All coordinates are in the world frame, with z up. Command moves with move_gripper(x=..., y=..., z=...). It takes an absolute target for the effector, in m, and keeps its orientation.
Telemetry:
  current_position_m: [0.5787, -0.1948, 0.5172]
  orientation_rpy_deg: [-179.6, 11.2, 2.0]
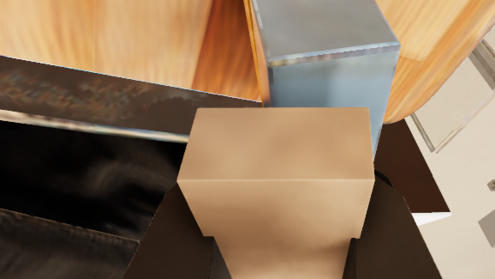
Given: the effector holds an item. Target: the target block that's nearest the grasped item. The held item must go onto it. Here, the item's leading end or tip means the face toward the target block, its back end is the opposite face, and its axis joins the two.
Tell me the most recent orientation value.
[-179.6, 11.2, 2.0]

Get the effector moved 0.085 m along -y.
move_gripper(x=0.5787, y=-0.2798, z=0.5172)

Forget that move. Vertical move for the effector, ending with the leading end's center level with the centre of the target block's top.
move_gripper(x=0.5787, y=-0.1948, z=0.5020)
